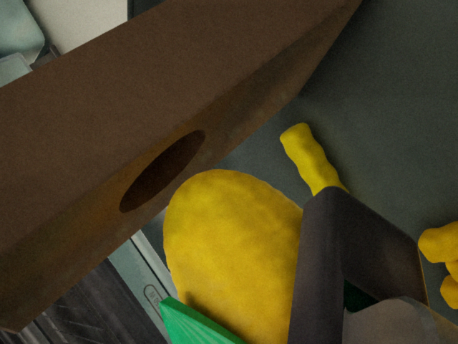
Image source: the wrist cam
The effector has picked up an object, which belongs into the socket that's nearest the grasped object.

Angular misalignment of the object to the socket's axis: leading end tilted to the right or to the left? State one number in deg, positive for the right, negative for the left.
+8
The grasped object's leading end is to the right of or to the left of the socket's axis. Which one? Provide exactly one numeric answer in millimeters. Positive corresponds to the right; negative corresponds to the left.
+2.4
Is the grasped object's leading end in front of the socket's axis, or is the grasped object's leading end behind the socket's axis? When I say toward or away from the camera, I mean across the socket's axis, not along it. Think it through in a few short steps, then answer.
Leading end at [189, 182], socket at [164, 171]
Gap along the axis ≈ 6.4 mm
Pushed straight in, it lands at [169, 162]
Its miss has a component of 2.7 px toward the viewer
Scale that way ≈ 1.03 px/mm
Offset = 2.7 / 1.03 = 2.6 mm
=> In front
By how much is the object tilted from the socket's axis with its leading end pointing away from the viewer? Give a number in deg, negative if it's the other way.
+10
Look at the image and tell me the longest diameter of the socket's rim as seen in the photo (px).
116 px
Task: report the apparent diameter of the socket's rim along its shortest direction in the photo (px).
28 px
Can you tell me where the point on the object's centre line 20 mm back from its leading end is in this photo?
[240, 252]
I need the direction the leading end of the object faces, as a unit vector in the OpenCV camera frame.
[-0.59, -0.75, 0.30]
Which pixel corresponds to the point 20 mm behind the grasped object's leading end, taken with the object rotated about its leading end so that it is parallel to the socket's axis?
[251, 244]
